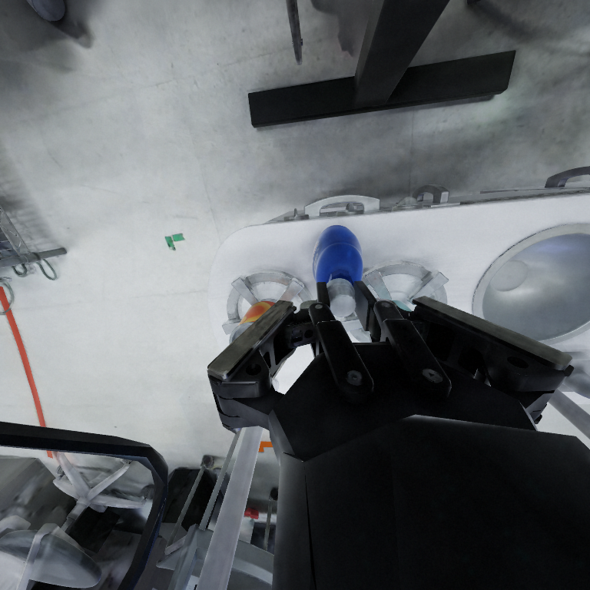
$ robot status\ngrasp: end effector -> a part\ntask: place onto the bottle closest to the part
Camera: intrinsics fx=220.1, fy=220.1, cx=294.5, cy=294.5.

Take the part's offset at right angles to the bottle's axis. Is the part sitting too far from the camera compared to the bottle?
Yes
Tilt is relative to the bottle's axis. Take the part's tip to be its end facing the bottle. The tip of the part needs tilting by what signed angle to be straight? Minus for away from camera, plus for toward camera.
-3.4°
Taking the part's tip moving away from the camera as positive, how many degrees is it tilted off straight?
-3.4°
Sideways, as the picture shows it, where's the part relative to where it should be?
Too far left
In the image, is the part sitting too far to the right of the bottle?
No
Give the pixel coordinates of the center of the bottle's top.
x=341, y=284
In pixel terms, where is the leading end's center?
x=338, y=292
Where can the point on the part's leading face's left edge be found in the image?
x=322, y=295
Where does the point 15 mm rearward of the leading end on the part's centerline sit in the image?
x=340, y=300
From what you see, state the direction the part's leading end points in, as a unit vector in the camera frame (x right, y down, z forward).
[0.03, -0.44, 0.90]
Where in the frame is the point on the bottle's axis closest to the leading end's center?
x=341, y=285
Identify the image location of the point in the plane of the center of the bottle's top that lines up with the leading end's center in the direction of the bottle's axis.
x=337, y=290
